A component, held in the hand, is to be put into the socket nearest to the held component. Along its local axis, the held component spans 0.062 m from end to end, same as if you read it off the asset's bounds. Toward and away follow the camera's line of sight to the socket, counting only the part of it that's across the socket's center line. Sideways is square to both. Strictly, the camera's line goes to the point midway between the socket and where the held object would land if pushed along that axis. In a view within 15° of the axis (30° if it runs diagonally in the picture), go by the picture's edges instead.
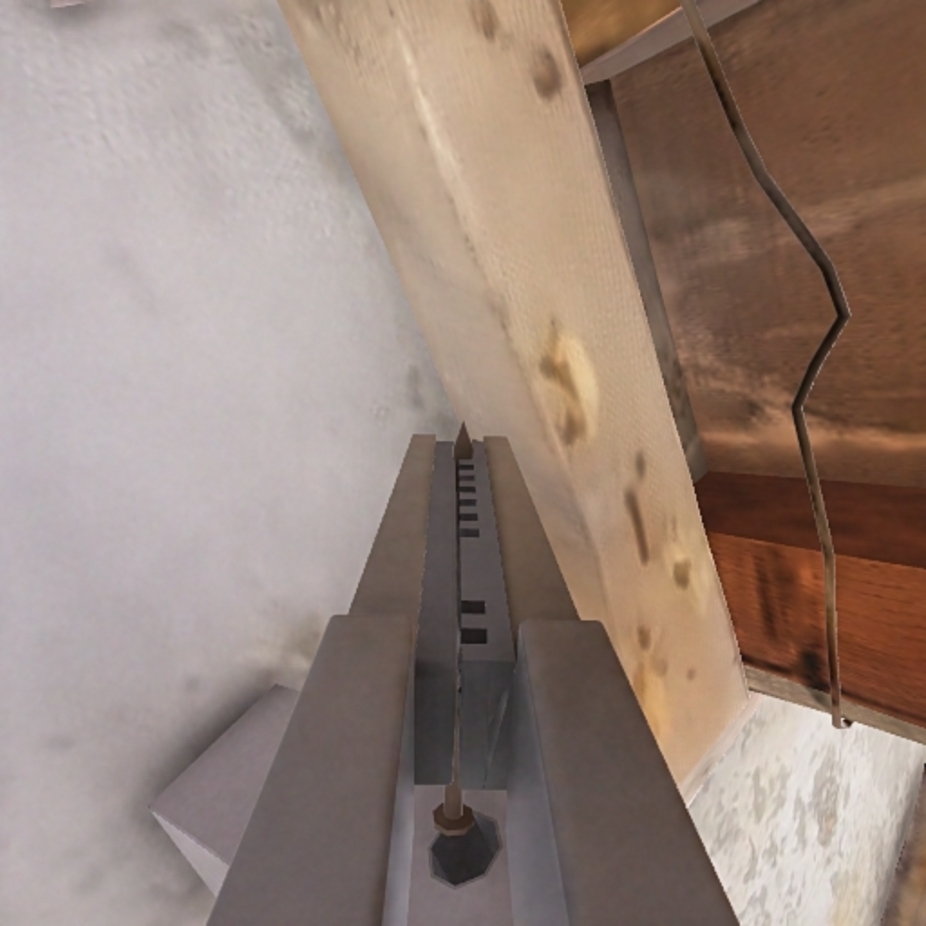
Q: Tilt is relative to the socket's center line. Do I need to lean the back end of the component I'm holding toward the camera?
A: Yes.
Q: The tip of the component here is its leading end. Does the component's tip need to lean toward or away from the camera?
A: It needs to lean away from the camera.
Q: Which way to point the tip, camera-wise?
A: Away from the camera.
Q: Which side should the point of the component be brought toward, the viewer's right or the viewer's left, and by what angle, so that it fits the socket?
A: The viewer's right, 25°
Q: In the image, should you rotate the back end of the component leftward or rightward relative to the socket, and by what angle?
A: Leftward, 25°
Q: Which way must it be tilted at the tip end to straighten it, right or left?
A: right
